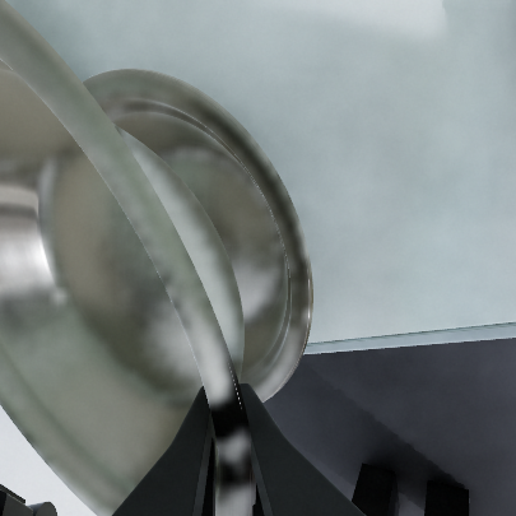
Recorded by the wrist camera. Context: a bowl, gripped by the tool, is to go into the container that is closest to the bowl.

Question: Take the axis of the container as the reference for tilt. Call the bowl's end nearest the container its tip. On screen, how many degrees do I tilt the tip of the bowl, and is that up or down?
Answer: 2°, up
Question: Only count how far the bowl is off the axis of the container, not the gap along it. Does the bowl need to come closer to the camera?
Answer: No.
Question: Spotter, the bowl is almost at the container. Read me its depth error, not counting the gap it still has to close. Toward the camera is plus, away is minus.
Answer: +30.9 mm
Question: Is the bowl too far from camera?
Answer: No
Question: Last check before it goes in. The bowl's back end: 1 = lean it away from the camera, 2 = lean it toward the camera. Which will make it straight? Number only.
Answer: 2
